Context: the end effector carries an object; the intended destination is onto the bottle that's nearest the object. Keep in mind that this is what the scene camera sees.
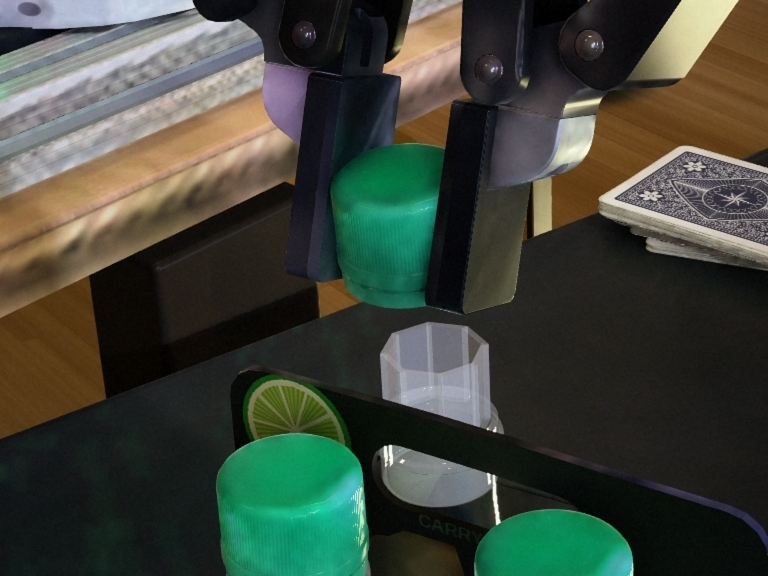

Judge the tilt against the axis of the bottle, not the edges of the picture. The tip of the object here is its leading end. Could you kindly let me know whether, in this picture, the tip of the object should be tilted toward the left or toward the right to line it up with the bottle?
The tip should be tilted toward the left.
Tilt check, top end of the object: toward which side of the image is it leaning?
Left
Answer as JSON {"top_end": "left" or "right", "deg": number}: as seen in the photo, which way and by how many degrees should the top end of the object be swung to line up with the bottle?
{"top_end": "right", "deg": 3}
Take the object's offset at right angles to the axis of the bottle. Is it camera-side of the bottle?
Yes.
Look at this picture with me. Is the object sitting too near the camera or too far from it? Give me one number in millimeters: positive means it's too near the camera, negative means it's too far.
+6.6 mm
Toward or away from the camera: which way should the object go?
Away from the camera
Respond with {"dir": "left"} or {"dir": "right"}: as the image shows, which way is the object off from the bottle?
{"dir": "left"}
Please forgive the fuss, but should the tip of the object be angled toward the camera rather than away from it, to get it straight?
Yes
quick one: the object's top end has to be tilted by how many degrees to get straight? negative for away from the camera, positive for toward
-3°
